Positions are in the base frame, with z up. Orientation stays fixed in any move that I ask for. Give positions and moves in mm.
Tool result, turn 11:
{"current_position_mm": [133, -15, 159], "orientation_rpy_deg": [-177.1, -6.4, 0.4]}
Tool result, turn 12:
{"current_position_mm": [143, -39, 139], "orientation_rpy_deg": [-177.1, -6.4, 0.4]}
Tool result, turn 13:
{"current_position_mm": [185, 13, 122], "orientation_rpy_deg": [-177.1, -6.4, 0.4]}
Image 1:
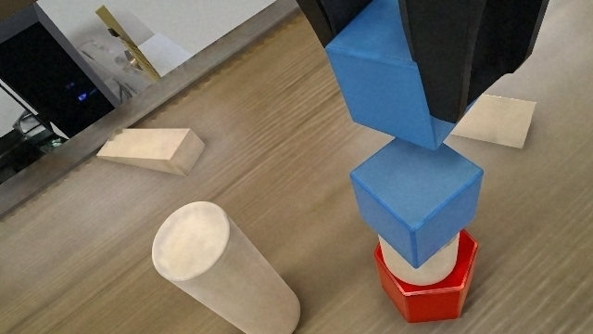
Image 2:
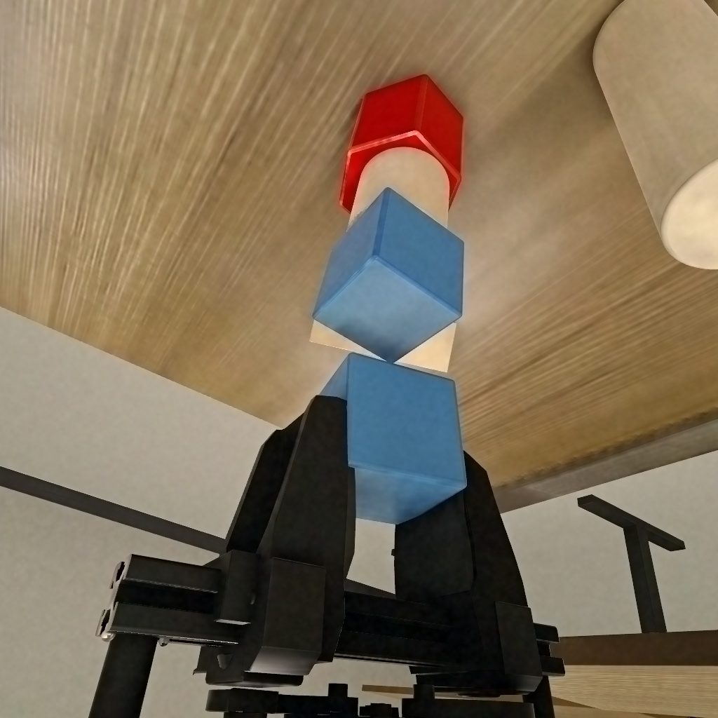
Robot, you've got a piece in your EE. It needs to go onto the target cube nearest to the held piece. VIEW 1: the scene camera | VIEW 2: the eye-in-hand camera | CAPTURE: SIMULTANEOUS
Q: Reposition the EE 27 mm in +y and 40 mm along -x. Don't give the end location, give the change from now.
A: [-40, 27, 0]
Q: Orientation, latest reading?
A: [-177.1, -6.4, 0.4]
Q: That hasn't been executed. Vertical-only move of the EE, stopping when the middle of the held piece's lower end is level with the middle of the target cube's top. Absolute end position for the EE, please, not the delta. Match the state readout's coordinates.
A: [185, 13, 110]
